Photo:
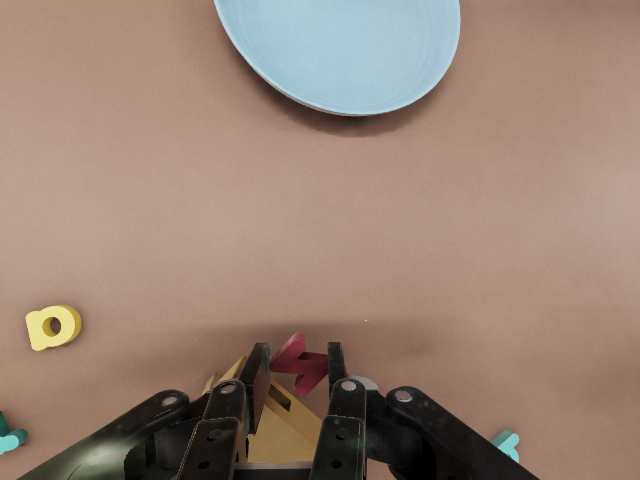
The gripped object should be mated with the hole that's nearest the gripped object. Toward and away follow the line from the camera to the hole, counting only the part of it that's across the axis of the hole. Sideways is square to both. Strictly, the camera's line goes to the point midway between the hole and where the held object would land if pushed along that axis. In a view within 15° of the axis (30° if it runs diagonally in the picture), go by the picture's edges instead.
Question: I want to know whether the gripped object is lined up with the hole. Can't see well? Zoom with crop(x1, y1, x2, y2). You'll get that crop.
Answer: crop(220, 320, 350, 450)
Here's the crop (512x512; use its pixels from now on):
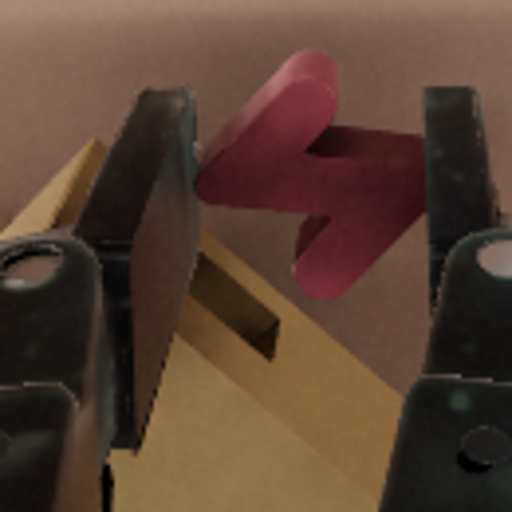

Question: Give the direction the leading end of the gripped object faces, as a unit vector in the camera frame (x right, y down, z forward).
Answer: [-0.67, 0.73, 0.12]

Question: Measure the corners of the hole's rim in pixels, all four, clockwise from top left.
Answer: (147, 206), (280, 318), (272, 364), (132, 246)

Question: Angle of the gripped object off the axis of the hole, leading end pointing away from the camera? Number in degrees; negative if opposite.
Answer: -1

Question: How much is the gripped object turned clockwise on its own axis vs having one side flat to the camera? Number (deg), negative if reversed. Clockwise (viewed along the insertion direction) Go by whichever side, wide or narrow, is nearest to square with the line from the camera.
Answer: -18

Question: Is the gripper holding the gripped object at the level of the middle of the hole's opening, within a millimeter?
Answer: No

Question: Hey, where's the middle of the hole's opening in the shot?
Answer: (208, 283)

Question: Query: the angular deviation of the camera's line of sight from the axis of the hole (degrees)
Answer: 59°

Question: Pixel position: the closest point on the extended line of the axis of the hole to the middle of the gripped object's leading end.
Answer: (284, 207)

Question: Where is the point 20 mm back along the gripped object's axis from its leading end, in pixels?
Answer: (363, 125)

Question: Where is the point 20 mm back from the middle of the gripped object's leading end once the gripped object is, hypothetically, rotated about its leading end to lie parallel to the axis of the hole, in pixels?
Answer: (363, 127)

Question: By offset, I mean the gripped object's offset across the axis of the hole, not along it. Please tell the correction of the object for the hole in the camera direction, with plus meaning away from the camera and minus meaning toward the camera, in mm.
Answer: +9.5 mm

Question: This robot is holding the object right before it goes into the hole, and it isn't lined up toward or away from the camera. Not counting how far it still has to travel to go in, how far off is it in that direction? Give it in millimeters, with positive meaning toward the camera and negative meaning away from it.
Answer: +9.5 mm

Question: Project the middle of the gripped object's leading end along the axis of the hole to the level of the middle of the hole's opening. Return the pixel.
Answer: (179, 313)

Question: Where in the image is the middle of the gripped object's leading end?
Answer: (258, 233)

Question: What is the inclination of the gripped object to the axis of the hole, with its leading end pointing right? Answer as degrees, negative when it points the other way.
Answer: +1
